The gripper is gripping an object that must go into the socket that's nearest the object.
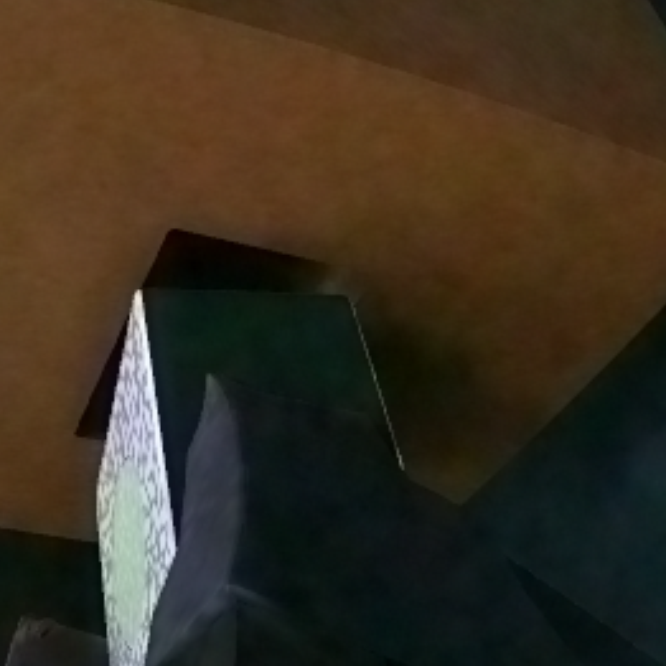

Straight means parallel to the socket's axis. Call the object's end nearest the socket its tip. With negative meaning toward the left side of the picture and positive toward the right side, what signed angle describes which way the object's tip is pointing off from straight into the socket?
-6°

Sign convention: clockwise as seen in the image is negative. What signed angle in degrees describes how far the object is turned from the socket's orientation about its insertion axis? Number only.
9

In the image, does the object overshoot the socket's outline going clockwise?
No.

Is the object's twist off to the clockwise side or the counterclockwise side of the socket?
counterclockwise

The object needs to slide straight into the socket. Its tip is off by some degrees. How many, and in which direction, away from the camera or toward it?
2 degrees, away from the camera.

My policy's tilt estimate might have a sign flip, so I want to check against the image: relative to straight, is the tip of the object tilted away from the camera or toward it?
The tip is tilted away from the camera.

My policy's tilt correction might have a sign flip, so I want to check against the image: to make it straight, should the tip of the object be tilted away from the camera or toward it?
The tip should be tilted toward the camera.
